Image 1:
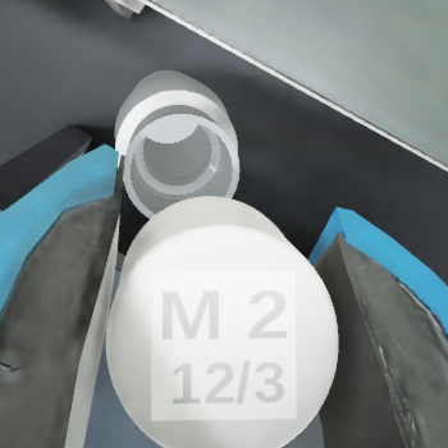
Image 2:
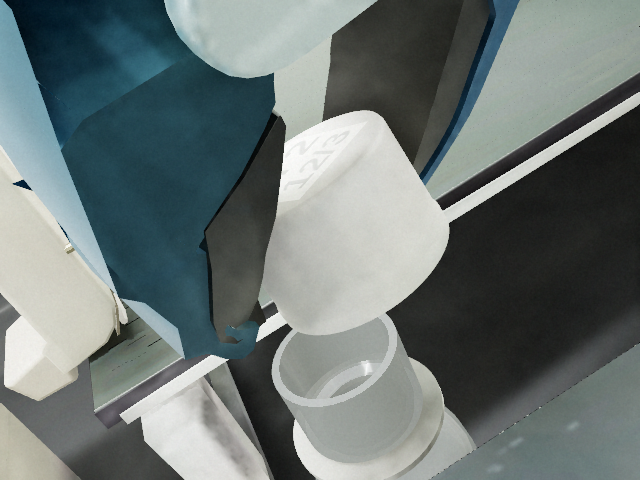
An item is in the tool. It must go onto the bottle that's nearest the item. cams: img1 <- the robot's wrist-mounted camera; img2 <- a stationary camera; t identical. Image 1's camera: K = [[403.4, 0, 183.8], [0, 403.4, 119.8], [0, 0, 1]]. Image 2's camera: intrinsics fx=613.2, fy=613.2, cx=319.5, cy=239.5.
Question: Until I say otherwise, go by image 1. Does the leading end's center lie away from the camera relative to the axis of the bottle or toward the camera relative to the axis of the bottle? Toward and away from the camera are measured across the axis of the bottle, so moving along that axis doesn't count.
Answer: away

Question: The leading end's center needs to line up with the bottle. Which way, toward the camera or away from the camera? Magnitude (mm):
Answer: toward, 19.5 mm

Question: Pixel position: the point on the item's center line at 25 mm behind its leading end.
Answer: [222, 338]

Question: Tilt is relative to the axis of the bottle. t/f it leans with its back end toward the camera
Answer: true

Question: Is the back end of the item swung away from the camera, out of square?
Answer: No

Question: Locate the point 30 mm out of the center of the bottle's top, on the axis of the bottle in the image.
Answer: [190, 208]

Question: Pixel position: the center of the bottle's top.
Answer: [181, 171]

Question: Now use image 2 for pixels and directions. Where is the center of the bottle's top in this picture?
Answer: [332, 351]

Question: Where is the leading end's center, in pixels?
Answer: [362, 264]

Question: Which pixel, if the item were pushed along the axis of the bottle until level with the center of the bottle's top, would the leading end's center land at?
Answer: [401, 354]

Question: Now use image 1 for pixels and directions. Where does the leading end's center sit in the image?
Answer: [209, 285]

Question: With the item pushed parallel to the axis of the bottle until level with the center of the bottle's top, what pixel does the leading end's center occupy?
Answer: [196, 231]

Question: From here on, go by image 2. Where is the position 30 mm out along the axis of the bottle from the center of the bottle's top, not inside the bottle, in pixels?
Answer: [288, 266]

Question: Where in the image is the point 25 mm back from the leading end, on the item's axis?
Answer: [300, 174]

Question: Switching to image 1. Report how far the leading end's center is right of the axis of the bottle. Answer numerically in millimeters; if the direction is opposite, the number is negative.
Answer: 0.3
